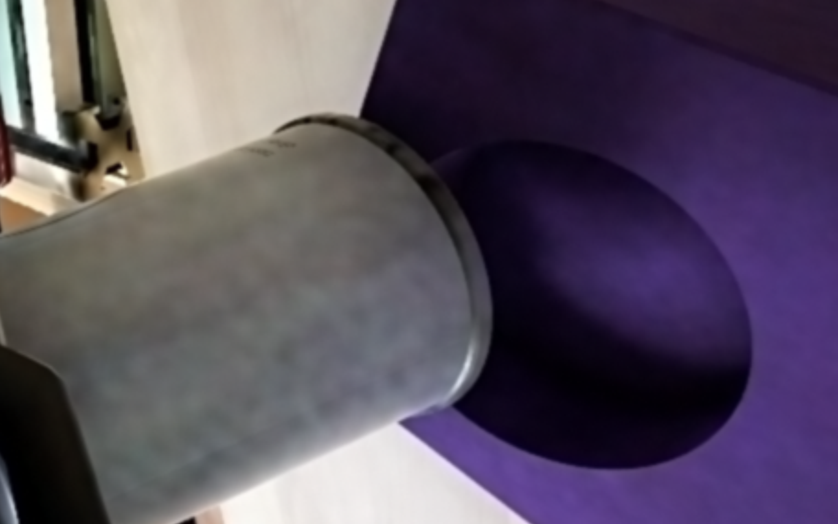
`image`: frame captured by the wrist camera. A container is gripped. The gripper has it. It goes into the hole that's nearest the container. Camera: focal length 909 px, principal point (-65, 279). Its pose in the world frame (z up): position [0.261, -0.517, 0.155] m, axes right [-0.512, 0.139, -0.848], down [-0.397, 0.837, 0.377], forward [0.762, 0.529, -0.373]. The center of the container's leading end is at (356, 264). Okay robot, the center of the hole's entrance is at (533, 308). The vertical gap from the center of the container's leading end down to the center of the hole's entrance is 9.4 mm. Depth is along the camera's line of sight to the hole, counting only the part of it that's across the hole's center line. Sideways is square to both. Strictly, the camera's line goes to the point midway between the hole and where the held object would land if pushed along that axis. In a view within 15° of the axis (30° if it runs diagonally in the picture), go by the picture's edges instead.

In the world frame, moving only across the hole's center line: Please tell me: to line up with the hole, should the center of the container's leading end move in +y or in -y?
+y
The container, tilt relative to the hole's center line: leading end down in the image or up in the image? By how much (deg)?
6 deg down
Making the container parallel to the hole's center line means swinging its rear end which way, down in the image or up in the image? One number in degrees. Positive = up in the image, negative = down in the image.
-6
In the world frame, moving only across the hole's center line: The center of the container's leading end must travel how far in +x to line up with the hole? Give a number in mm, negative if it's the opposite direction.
-23.4
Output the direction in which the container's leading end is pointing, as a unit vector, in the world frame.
[-0.16, -0.04, -0.99]
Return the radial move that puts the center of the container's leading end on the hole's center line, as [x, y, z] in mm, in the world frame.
[-23.4, 1.3, 0.0]
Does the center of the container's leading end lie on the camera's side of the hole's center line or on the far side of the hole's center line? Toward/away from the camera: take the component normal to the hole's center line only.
Far side
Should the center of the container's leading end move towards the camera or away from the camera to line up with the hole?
Towards
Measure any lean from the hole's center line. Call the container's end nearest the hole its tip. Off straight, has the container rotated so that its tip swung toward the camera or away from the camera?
Toward the camera
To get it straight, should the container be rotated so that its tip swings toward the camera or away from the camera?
Away from the camera
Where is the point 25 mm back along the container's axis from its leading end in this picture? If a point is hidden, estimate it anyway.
(227, 317)
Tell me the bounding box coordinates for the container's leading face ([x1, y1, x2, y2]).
[254, 112, 493, 411]
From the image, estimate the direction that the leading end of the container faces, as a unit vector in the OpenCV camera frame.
[0.91, -0.34, 0.22]
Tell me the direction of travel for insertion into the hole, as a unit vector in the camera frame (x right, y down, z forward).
[0.85, -0.38, 0.37]
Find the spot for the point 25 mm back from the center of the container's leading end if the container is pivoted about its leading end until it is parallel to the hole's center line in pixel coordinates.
(246, 325)
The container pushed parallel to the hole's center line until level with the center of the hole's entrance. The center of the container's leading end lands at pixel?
(393, 243)
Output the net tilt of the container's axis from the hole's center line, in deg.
10
